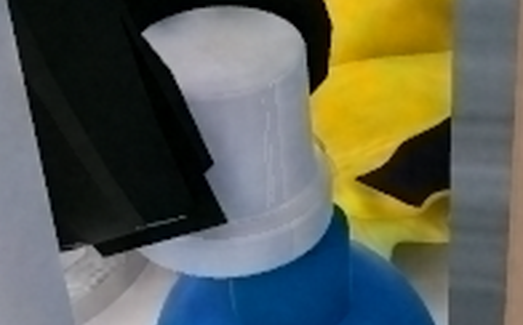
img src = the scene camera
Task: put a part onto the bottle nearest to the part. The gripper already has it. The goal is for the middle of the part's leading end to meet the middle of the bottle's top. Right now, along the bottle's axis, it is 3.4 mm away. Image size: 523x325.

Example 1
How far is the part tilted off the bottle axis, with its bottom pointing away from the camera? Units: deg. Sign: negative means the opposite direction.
3

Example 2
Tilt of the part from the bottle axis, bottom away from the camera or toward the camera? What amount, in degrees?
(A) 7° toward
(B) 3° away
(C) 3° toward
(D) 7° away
B

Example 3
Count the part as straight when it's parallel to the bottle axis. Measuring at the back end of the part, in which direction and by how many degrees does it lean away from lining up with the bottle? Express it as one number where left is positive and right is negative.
-2°

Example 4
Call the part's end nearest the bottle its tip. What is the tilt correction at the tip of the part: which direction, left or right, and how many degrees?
Right, 2°

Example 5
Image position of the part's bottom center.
(227, 212)

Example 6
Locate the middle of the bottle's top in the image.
(285, 223)

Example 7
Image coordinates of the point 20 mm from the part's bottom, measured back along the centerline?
(215, 72)

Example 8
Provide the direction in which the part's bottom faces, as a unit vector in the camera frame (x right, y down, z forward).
[0.14, 0.80, 0.59]

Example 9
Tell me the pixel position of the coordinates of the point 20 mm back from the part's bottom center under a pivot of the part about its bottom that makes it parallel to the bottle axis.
(210, 68)

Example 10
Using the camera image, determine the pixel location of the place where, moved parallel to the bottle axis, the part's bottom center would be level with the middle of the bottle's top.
(229, 234)

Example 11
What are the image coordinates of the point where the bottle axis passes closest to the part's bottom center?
(283, 201)
